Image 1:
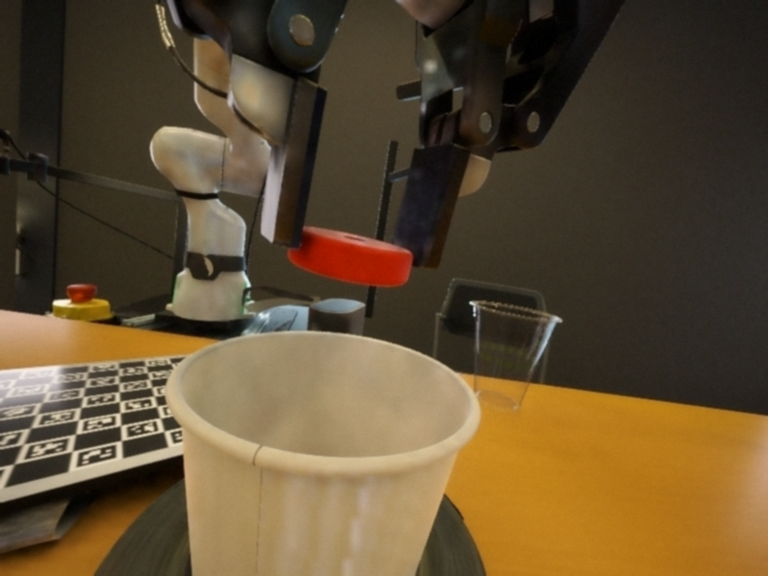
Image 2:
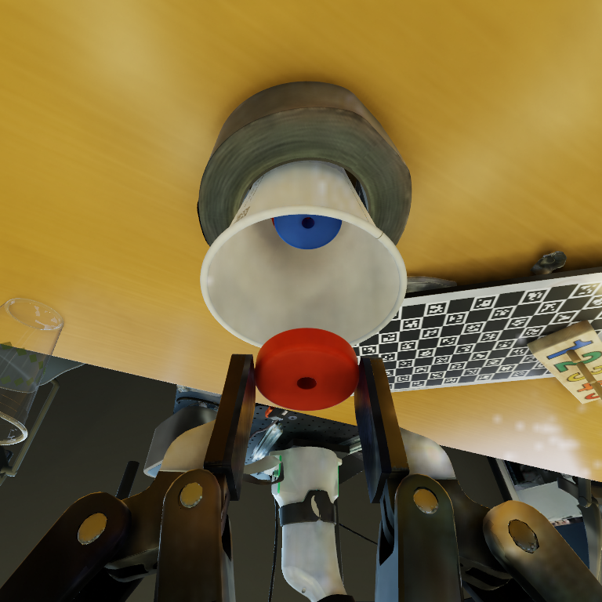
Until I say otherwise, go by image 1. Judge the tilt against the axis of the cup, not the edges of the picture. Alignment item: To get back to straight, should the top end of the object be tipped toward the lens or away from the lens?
The top end should be tipped 6° away from the lens.
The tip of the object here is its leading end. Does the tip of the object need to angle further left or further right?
Further right
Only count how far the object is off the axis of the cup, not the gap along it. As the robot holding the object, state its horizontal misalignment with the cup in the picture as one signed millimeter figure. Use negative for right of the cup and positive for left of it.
+1 mm
